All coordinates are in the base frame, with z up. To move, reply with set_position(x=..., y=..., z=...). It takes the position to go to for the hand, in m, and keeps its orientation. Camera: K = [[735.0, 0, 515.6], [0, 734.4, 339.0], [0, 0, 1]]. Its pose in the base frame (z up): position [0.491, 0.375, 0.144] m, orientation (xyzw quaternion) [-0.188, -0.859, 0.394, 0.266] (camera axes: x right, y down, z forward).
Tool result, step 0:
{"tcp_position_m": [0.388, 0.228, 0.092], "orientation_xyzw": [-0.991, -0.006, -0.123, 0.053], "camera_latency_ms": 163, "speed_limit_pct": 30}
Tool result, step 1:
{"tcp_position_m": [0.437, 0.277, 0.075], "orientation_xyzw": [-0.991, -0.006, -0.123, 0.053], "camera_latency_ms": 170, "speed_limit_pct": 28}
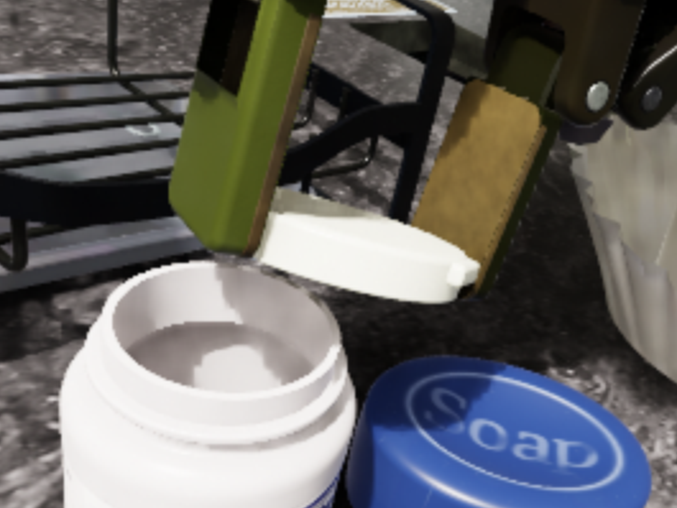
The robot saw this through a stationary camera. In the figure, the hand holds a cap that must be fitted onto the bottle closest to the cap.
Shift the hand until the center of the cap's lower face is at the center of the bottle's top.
set_position(x=0.454, y=0.277, z=0.064)
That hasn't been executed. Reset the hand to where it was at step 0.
set_position(x=0.388, y=0.228, z=0.092)
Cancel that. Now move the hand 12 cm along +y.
set_position(x=0.437, y=0.397, z=0.075)
